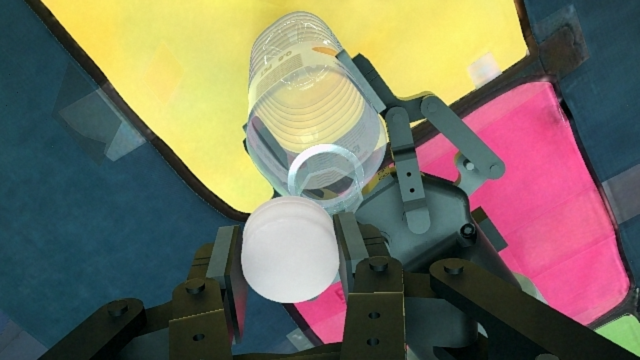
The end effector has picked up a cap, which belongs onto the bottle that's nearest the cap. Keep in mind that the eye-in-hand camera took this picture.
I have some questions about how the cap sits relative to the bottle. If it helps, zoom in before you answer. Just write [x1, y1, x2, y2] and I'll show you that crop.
[150, 80, 430, 360]
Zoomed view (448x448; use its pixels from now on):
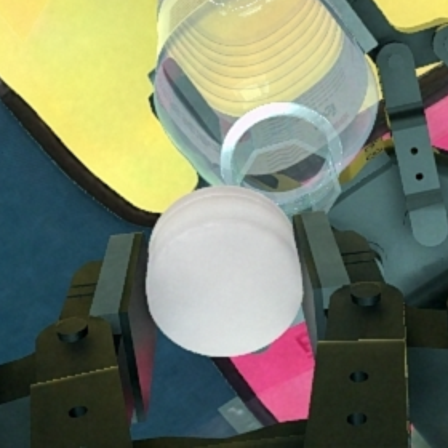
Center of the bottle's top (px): [287, 188]
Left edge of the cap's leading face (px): [149, 264]
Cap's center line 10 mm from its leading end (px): [224, 275]
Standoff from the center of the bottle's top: 27 mm
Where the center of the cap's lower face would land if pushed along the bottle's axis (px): [217, 193]
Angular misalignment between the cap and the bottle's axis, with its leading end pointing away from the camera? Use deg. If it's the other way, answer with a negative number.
4
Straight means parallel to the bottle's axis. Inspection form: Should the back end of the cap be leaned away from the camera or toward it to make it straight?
The back end should be leaned 4° away from the camera.
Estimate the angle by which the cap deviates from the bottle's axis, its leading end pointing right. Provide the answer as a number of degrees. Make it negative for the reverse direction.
1
